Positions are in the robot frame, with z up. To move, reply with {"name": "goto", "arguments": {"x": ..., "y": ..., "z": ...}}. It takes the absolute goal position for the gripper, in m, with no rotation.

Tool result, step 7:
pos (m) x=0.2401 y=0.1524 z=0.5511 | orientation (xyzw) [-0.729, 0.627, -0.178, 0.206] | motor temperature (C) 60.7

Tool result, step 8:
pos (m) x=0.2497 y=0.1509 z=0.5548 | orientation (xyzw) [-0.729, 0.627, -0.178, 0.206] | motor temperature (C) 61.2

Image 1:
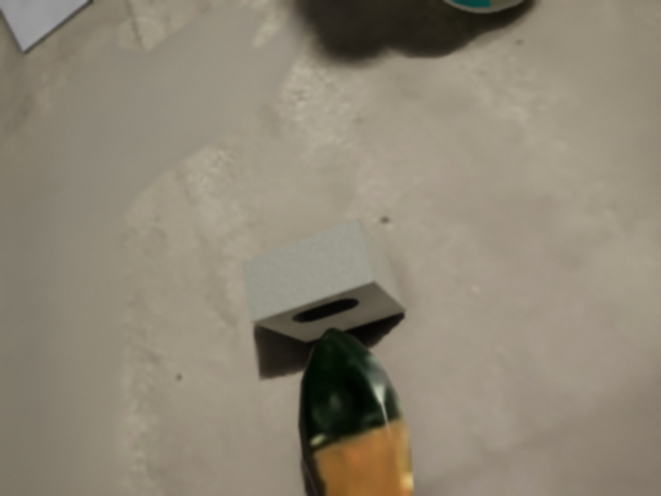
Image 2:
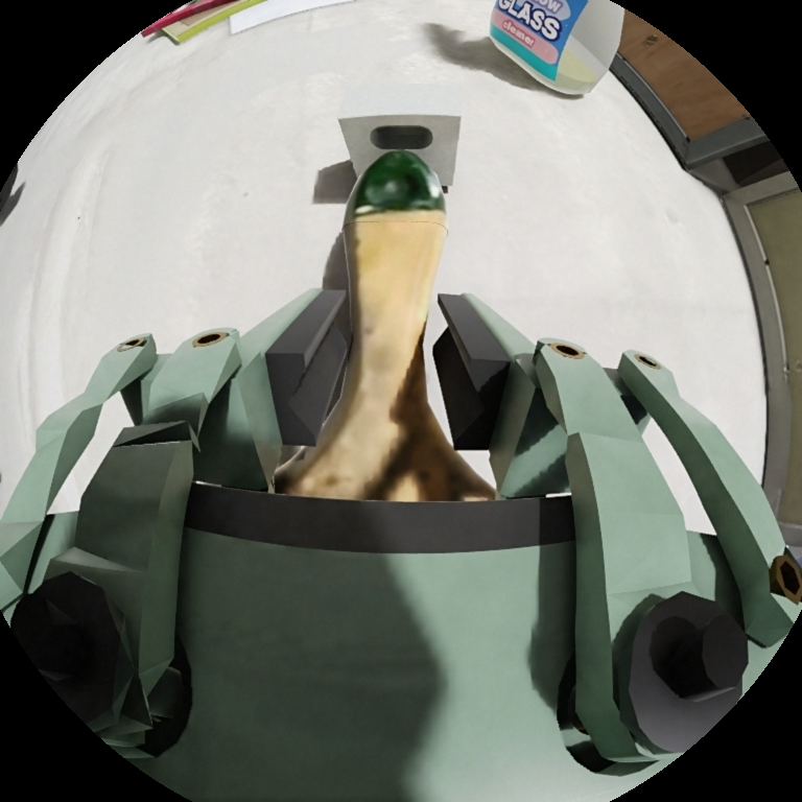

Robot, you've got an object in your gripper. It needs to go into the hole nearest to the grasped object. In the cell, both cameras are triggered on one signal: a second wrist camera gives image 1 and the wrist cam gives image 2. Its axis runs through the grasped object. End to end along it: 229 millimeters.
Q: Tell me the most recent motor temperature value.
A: 61.2 C
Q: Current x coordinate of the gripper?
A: 0.2497
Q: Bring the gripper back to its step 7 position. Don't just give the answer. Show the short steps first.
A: Now at x=0.2497 y=0.1509 z=0.5548
Move by x=-0.0096 y=0.0015 z=-0.0037
x: 0.2497 - 0.0096 = 0.2401
y: 0.1509 + 0.0015 = 0.1524
z: 0.5548 - 0.0037 = 0.5511
Final answer: {"name": "goto", "arguments": {"x": 0.2401, "y": 0.1524, "z": 0.5511}}
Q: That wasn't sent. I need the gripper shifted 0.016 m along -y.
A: {"name": "goto", "arguments": {"x": 0.2497, "y": 0.1349, "z": 0.5548}}
